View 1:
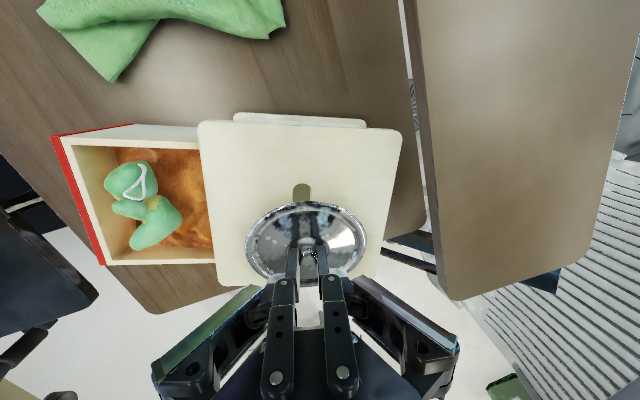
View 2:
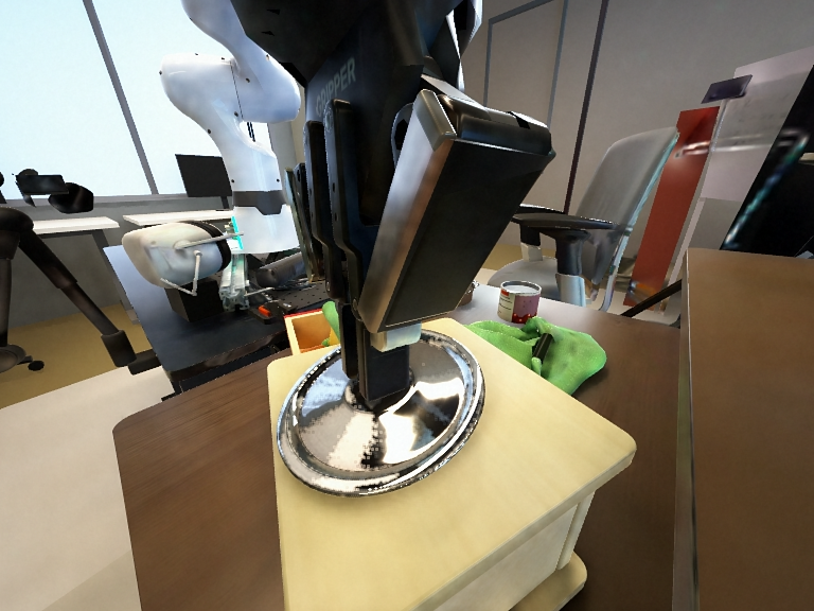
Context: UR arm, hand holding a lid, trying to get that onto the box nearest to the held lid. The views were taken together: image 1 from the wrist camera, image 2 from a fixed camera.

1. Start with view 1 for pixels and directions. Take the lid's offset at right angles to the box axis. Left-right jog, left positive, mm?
1 mm

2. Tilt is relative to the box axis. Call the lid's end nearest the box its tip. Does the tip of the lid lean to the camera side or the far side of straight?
It leans to the camera side, by 12°.

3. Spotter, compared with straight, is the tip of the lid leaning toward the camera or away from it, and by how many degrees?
Toward the camera, 12°

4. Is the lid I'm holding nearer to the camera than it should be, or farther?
It's farther than it should be.

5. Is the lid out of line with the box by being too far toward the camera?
No

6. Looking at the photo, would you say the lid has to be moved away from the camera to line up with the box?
No
